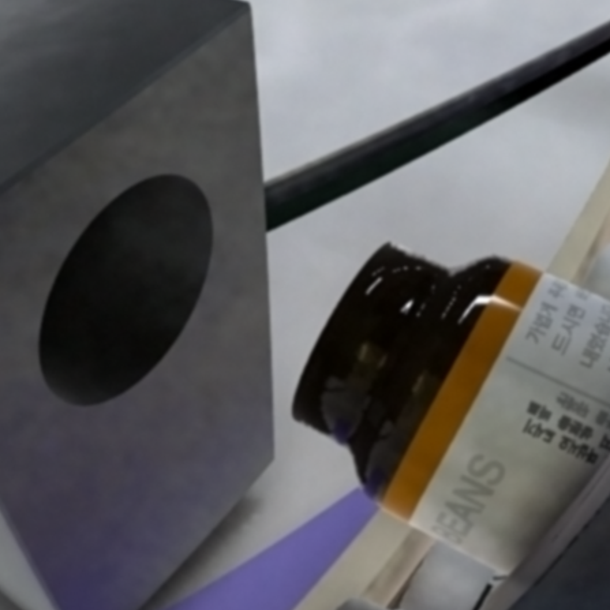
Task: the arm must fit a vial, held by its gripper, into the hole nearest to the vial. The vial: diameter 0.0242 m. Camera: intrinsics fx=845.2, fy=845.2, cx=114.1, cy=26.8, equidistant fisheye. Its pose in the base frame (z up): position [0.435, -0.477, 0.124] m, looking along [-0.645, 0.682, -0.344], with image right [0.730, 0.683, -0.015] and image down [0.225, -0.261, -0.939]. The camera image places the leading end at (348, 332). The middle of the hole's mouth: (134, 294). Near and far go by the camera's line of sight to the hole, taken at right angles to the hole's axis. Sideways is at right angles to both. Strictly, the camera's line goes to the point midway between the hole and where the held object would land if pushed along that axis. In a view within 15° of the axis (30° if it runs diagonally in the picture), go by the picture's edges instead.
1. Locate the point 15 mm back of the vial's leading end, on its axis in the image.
(495, 407)

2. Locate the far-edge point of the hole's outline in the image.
(189, 319)

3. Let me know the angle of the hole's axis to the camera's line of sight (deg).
58

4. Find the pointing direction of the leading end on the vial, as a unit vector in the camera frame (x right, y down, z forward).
[-0.75, -0.32, 0.58]

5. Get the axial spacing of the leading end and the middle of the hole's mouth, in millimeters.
23.4

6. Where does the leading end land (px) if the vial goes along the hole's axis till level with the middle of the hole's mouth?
(150, 240)

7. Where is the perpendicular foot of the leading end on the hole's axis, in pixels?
(325, 393)

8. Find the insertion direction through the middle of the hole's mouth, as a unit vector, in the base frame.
[-1.00, 0.00, 0.00]

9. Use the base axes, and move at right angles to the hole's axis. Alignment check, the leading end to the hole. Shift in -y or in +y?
-y

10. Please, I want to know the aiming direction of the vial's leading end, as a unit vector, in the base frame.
[-0.99, -0.03, 0.11]

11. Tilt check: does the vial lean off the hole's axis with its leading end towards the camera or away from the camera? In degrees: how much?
6° towards

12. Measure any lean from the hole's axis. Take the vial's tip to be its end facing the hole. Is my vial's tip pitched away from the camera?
No.
